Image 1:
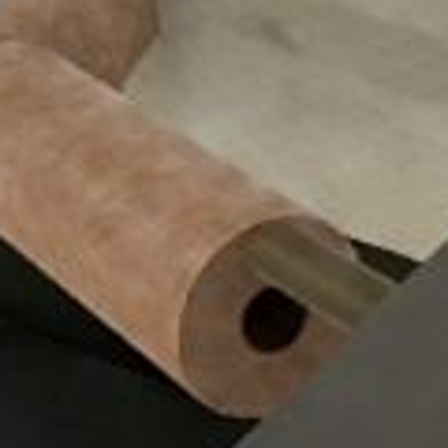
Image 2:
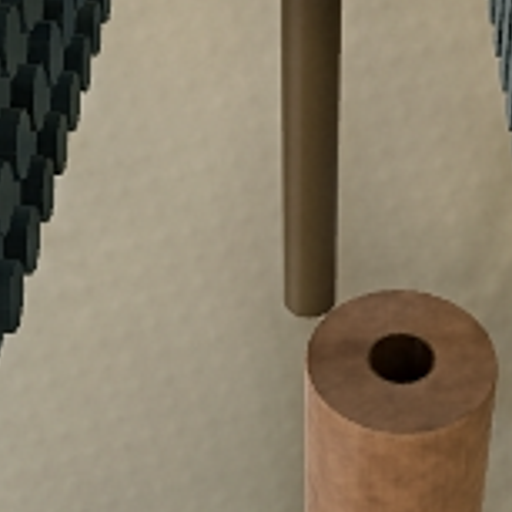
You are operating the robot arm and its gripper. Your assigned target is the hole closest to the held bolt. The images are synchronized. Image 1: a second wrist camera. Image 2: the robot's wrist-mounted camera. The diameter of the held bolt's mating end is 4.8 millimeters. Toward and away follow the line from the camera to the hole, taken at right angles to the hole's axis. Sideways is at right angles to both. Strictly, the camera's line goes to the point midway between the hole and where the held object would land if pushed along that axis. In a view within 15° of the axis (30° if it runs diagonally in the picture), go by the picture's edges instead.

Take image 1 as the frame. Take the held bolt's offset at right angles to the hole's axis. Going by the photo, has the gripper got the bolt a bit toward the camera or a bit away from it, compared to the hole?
A bit toward the camera, 8 mm.
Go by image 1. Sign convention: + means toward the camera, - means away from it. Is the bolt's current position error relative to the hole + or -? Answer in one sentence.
The error is +.
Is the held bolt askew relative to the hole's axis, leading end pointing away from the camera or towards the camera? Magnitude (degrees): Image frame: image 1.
towards, 1°
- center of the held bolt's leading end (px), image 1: [273, 249]
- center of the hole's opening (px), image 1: [274, 318]
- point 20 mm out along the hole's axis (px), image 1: [407, 413]
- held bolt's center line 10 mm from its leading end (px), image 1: [343, 290]
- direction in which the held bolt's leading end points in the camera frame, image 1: [-0.60, -0.25, 0.76]
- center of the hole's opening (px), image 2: [401, 358]
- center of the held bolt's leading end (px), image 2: [309, 302]
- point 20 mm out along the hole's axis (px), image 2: [410, 192]
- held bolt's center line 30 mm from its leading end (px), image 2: [310, 22]
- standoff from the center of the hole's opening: 5 mm
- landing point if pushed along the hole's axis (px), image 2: [309, 339]
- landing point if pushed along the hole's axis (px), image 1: [244, 229]
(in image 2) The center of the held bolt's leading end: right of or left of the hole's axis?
left
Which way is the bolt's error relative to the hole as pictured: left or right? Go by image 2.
Left
